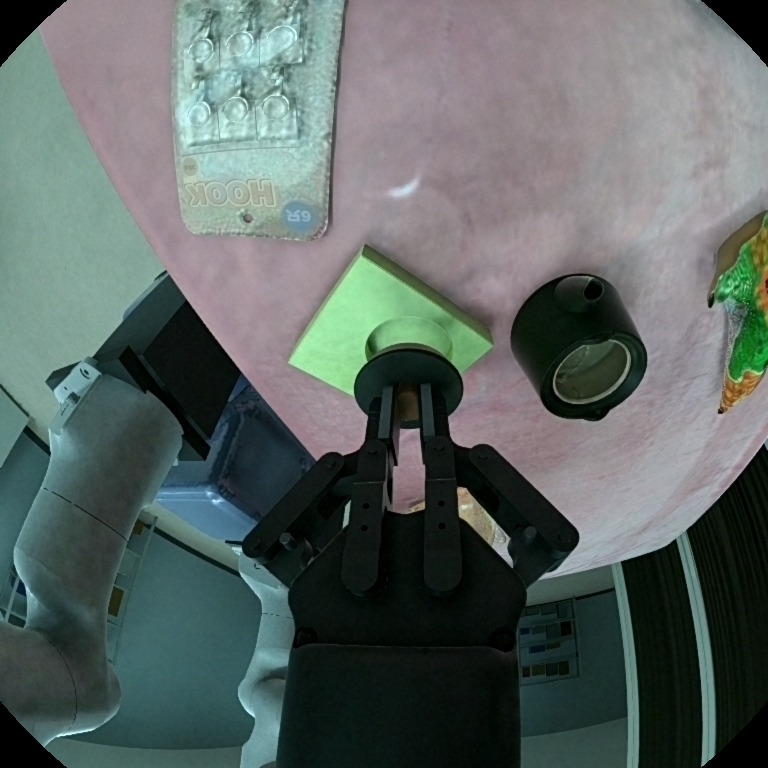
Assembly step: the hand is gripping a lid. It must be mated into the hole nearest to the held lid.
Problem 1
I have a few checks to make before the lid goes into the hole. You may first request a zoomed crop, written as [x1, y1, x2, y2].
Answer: [300, 190, 560, 450]
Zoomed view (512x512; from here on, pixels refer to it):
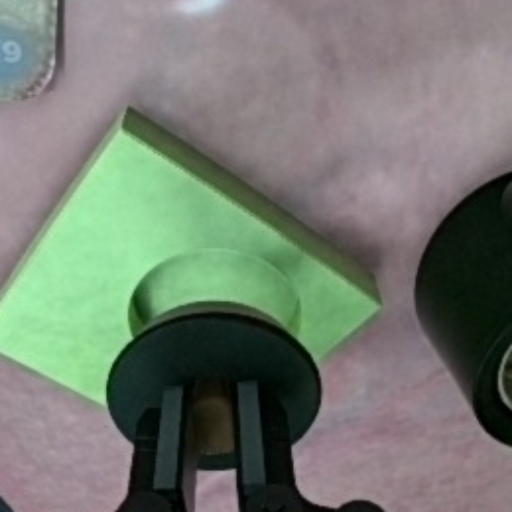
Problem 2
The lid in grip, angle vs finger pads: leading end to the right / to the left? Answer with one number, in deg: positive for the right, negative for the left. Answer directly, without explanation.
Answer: 0
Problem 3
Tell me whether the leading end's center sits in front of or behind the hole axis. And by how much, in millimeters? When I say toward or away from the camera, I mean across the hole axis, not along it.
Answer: 16 mm in front
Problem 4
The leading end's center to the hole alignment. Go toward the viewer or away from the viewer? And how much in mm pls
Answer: 16 mm away
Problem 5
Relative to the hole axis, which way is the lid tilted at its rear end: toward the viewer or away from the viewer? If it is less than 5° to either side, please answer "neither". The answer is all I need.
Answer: neither
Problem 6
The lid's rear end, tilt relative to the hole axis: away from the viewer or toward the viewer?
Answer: toward
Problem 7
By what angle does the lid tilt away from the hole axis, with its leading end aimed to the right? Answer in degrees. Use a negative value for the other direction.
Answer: -1
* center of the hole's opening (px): [214, 320]
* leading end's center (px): [213, 369]
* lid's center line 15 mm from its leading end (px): [214, 406]
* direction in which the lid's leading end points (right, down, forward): [0.04, -0.68, 0.73]
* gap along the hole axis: 42 mm
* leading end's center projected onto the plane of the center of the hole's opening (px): [214, 283]
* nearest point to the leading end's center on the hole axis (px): [213, 407]
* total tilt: 2°
